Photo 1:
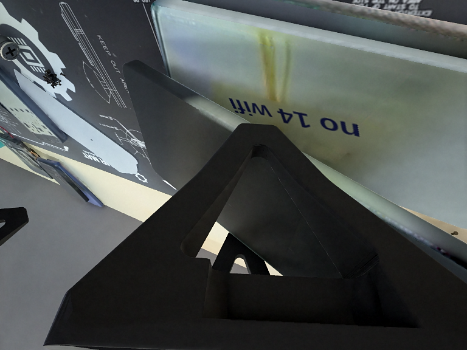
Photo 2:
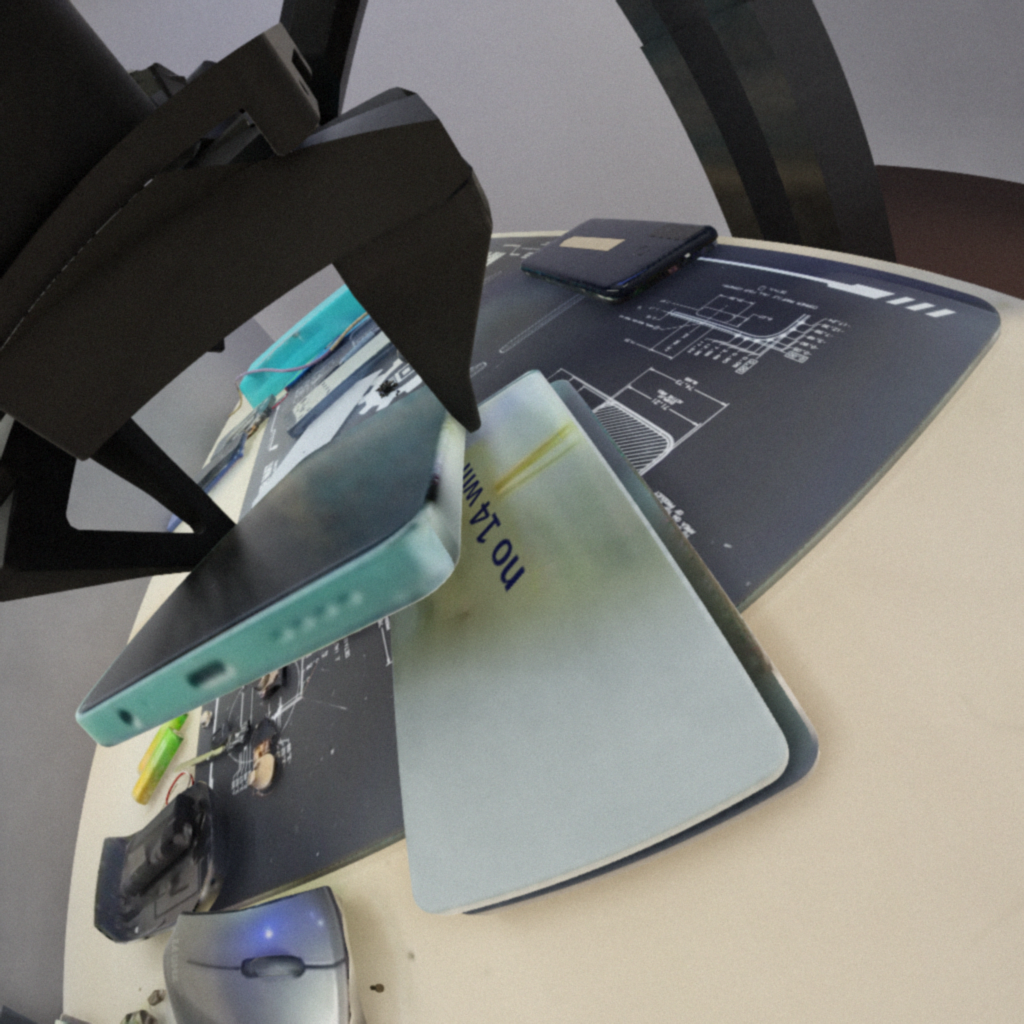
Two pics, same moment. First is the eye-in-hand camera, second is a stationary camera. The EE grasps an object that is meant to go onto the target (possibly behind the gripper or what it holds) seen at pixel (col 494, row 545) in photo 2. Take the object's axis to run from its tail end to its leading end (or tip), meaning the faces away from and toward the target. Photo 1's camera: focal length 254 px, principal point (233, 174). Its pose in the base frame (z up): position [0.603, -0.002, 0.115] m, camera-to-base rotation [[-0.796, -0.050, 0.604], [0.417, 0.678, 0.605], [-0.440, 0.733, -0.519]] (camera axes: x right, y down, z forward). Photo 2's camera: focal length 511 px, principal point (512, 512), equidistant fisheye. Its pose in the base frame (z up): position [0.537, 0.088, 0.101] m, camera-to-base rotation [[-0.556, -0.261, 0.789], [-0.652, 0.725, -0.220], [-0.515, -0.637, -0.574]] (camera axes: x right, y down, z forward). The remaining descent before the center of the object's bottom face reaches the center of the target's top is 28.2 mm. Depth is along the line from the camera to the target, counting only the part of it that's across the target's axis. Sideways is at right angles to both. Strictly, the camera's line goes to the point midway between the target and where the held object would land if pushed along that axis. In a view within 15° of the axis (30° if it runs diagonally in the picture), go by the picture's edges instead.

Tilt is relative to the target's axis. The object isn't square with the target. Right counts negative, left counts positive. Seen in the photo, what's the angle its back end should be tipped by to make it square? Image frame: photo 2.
11.2°

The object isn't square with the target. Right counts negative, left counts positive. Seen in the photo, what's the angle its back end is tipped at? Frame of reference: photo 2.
-11.2°

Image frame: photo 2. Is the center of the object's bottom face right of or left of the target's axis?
left

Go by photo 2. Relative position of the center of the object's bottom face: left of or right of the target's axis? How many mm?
left, 19.9 mm

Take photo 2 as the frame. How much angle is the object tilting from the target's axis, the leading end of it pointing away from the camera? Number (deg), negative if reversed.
-11.3

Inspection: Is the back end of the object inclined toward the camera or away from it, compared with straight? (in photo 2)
The back end is inclined 11.3° away from the camera.

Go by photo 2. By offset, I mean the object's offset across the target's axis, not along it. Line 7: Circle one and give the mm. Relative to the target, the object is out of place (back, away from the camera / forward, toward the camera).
Back, away from the camera, 28.0 mm

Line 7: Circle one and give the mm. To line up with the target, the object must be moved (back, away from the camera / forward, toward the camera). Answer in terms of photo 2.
Forward, toward the camera, 28.0 mm

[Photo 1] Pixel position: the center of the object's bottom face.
(253, 190)

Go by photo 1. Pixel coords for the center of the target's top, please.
(319, 124)

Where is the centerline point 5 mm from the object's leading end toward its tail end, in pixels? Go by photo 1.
(247, 196)

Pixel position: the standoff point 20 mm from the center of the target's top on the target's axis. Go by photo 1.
(306, 155)

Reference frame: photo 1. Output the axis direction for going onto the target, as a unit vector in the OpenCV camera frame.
[0.44, -0.73, 0.52]

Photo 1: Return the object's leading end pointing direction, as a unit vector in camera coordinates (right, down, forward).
[0.65, -0.55, 0.52]

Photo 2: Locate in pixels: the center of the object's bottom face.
(343, 496)

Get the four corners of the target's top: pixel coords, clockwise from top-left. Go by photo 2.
(386, 466), (536, 365), (801, 760), (410, 917)

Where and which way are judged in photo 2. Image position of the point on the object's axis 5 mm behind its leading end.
(334, 481)

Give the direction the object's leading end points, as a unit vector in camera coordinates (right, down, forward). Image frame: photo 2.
[0.45, 0.81, 0.37]

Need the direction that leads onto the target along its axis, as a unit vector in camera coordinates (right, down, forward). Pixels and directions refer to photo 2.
[0.51, 0.64, 0.57]

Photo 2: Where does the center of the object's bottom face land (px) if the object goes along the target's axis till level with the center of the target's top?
(406, 556)

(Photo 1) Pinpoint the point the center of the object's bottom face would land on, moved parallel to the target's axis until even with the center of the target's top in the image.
(273, 152)

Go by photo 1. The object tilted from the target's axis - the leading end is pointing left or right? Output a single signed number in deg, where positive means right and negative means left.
15.2

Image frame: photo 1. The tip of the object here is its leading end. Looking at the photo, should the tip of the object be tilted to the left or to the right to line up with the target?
To the left.
